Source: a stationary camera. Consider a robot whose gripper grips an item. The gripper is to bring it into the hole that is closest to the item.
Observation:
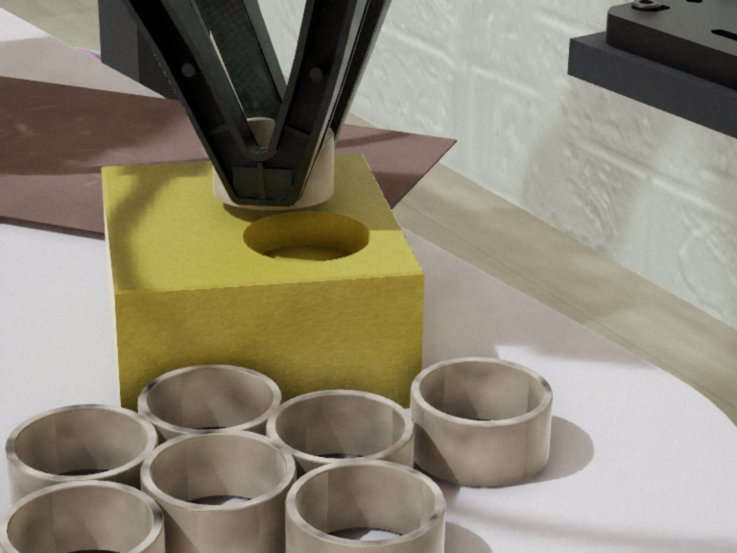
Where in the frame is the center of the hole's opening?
(306, 235)
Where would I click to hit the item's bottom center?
(273, 191)
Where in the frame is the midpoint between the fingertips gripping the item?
(276, 173)
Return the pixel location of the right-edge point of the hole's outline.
(371, 235)
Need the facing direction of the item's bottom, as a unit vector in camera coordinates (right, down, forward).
[-0.01, 0.94, 0.35]
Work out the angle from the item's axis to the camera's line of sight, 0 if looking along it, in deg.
72°
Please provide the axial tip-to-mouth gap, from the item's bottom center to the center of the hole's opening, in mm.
2.9 mm
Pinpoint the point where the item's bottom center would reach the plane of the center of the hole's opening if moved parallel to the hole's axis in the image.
(273, 204)
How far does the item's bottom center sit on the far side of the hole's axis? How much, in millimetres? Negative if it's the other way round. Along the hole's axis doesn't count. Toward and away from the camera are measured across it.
+16.9
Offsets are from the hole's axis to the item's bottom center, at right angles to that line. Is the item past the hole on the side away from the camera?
Yes
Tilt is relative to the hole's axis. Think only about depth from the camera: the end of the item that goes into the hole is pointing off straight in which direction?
Toward the camera
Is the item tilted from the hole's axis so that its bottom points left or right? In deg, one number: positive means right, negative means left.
0
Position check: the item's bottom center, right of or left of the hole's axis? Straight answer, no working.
Left
